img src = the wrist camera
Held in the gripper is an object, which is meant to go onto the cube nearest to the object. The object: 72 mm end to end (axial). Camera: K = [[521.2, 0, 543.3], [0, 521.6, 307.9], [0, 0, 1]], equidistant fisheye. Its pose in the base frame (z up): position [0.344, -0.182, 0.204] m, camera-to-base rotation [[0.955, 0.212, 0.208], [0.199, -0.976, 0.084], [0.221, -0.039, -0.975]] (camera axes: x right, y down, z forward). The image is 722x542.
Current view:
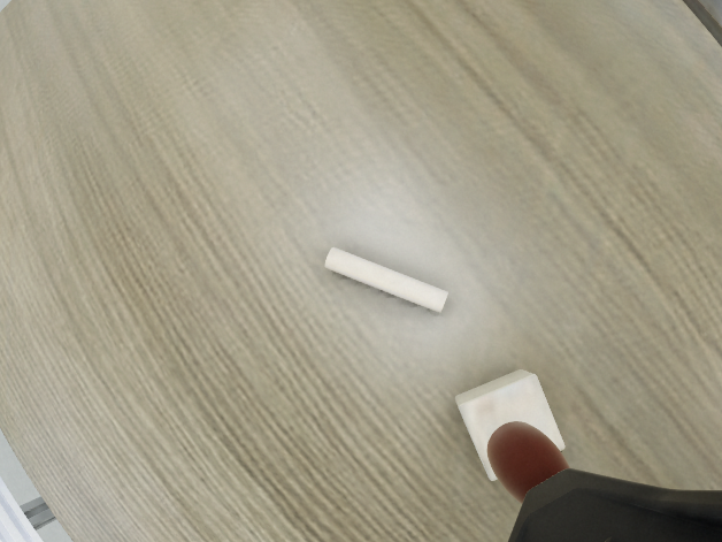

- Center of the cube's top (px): [513, 429]
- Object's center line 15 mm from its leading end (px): [527, 463]
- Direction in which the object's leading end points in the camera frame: [-0.29, -0.05, 0.95]
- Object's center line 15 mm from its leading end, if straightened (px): [523, 459]
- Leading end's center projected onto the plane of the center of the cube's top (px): [505, 436]
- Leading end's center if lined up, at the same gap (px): [523, 439]

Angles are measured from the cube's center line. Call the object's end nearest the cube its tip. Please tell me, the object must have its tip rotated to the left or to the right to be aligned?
To the right.

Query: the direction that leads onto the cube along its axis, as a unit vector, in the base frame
[0.00, 0.00, -1.00]

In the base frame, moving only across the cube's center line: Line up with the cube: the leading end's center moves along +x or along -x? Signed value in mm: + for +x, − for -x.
+2.2

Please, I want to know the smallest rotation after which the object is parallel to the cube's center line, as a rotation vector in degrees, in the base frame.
[-4, -5, 0]

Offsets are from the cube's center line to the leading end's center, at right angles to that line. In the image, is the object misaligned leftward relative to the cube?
Yes

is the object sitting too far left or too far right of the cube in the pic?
too far left

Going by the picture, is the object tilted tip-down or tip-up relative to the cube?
tip-up

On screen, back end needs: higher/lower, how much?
Higher, 5°

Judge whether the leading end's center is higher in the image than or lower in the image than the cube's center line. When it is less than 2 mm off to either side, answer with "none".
Lower

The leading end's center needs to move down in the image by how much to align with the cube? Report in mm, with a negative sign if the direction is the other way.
-2.5
